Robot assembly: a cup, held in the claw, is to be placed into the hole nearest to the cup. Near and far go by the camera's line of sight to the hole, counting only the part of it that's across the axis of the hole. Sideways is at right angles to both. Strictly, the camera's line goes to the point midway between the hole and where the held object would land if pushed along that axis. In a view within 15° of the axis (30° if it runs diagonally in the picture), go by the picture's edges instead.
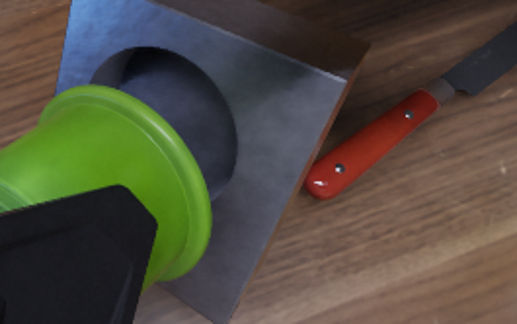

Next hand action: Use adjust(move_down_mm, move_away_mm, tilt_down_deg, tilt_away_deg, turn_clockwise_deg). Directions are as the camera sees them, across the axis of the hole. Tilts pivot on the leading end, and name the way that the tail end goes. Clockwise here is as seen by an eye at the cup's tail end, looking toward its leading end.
adjust(-5.3, 6.8, -1, -7, 0)
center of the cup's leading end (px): [117, 183]
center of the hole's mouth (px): [153, 132]
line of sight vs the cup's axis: 50 deg
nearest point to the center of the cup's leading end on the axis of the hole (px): [88, 177]
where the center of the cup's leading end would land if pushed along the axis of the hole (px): [179, 135]
